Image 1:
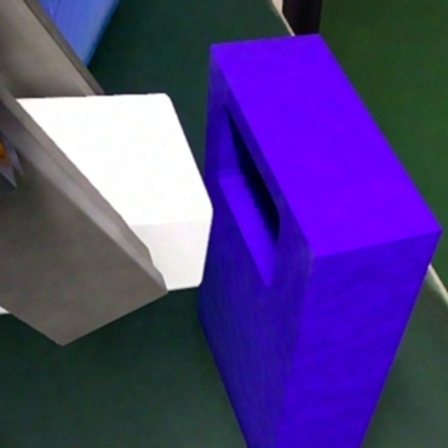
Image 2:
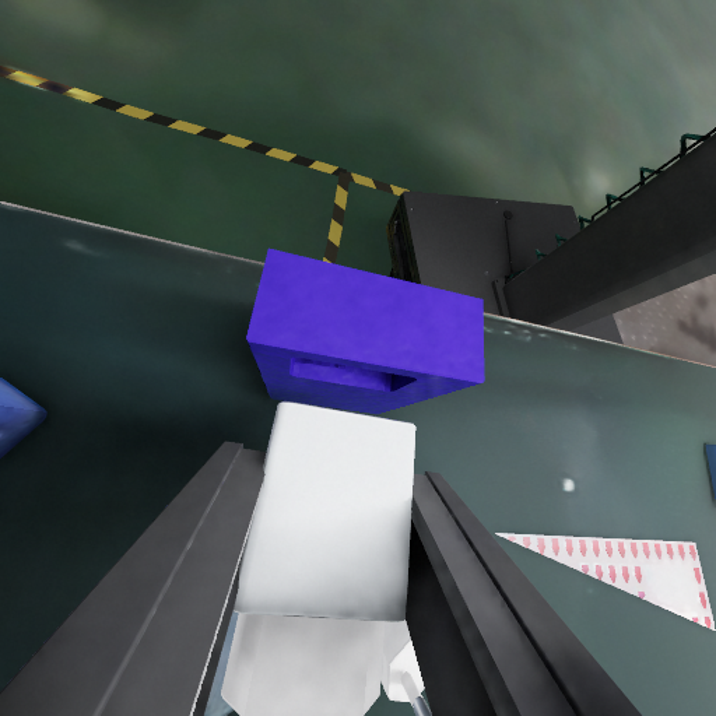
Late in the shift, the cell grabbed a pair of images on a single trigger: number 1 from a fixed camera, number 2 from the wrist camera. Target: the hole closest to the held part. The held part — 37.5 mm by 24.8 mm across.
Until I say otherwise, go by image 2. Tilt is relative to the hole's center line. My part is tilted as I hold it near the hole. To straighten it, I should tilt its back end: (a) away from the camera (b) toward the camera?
a
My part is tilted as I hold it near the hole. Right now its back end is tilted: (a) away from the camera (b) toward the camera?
b
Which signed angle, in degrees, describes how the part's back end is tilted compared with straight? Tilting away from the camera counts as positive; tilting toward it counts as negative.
-5°
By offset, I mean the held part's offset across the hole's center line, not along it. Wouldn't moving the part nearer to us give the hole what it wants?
No
